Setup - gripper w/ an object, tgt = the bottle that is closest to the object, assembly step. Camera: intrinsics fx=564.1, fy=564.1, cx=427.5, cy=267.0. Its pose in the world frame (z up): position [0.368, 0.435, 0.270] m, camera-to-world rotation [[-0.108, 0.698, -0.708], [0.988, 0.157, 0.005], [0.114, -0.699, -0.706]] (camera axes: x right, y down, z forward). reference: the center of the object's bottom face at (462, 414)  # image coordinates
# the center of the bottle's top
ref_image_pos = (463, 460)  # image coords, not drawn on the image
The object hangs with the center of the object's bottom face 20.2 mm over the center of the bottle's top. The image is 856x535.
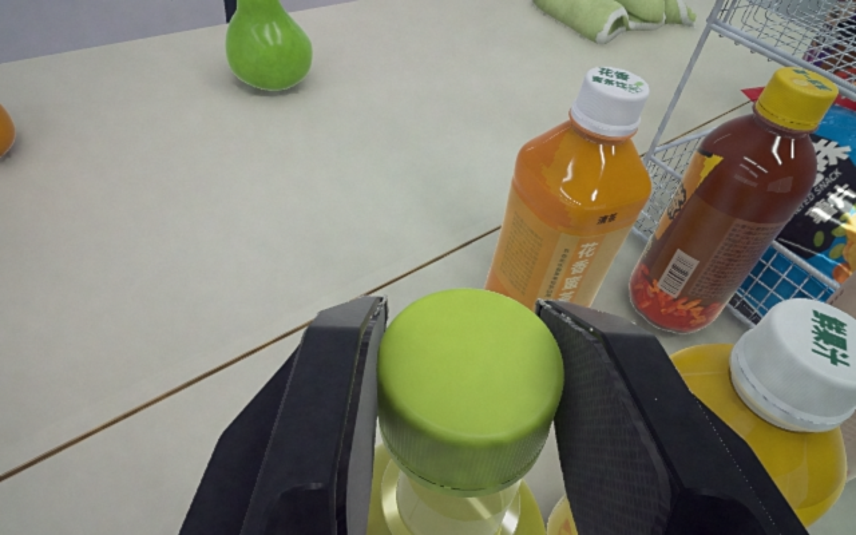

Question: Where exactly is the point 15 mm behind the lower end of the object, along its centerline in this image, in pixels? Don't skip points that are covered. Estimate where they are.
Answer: (469, 366)
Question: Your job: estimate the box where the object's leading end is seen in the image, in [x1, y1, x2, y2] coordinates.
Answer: [378, 346, 545, 498]
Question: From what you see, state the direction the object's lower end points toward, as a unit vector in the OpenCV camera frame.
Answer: [-0.03, 0.69, 0.72]
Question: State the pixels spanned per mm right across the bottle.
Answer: 5.0
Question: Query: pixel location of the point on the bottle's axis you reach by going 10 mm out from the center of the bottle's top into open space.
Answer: (471, 436)
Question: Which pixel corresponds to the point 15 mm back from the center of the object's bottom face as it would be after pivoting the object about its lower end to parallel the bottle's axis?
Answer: (477, 365)
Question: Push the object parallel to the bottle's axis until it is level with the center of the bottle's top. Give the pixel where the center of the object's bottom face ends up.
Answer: (446, 466)
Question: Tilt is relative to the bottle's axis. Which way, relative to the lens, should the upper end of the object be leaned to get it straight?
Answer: Away from the lens
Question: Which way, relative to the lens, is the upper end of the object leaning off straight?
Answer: Toward the lens
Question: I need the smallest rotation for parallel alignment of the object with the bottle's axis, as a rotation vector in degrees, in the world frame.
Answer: [-5, -2, 0]
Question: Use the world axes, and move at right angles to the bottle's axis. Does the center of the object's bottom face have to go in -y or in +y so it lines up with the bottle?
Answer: +y
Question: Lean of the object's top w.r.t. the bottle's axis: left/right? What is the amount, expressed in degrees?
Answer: Left, 4.2°
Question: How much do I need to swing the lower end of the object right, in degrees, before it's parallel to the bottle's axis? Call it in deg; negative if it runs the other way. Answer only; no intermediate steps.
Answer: -4.2
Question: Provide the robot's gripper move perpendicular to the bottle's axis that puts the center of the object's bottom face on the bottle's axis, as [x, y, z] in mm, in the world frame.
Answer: [-1.8, 3.4, 0.0]
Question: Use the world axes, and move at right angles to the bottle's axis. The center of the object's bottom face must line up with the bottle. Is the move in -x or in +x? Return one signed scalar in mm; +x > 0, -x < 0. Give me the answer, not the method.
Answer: -2
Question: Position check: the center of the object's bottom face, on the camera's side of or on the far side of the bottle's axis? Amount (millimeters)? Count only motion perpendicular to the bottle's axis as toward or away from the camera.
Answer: Camera's side, 3 mm
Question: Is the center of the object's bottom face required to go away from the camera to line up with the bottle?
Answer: Yes
